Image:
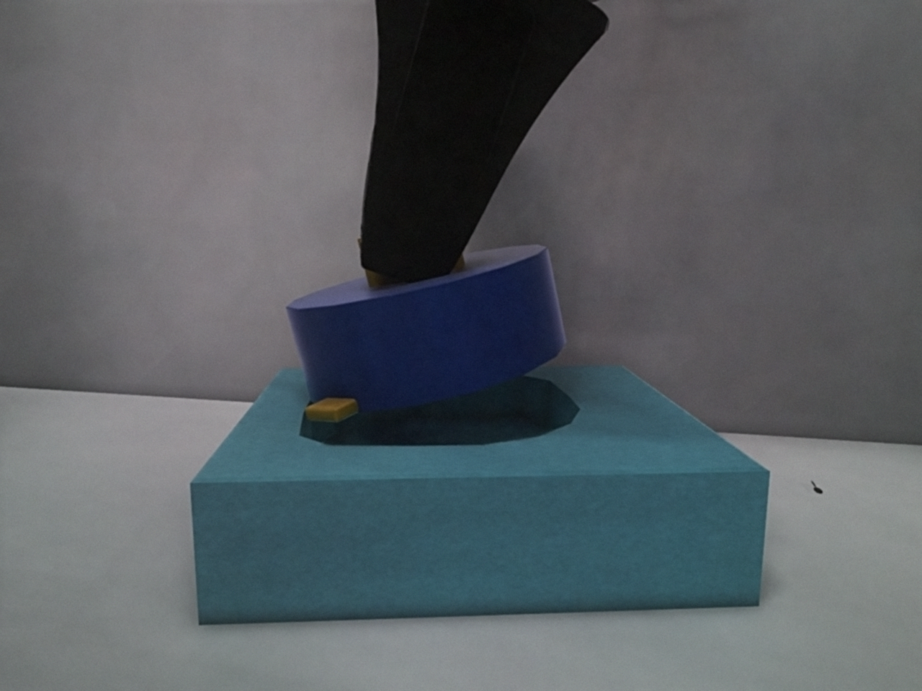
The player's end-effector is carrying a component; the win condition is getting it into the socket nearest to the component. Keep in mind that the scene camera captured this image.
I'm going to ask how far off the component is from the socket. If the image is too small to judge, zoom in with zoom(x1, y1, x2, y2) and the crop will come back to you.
zoom(160, 150, 630, 620)
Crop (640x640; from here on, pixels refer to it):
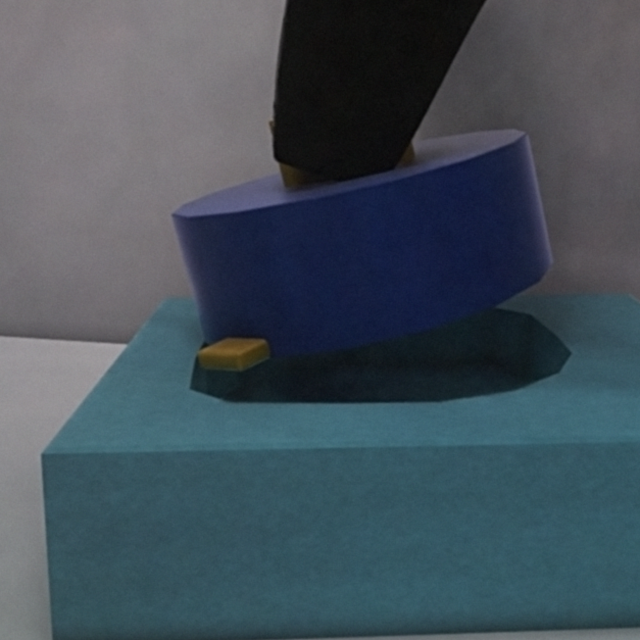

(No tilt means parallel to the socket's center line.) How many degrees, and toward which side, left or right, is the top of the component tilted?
13 degrees, left

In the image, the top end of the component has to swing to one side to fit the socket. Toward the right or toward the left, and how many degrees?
Toward the right, 13°

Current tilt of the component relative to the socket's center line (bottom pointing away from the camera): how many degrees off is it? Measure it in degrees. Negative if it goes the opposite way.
1

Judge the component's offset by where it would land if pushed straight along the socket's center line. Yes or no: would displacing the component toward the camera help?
Yes

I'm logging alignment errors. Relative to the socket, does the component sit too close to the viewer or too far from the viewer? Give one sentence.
It sits too far from the viewer.

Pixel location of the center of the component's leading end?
(379, 296)

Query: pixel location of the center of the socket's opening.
(384, 346)

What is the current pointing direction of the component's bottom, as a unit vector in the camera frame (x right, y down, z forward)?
[0.22, 0.96, 0.20]

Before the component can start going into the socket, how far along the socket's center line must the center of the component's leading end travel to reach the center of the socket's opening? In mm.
8.4 mm

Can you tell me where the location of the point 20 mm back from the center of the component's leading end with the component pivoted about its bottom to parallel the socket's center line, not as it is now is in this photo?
(379, 198)

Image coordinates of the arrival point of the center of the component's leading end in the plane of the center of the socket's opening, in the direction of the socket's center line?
(379, 335)
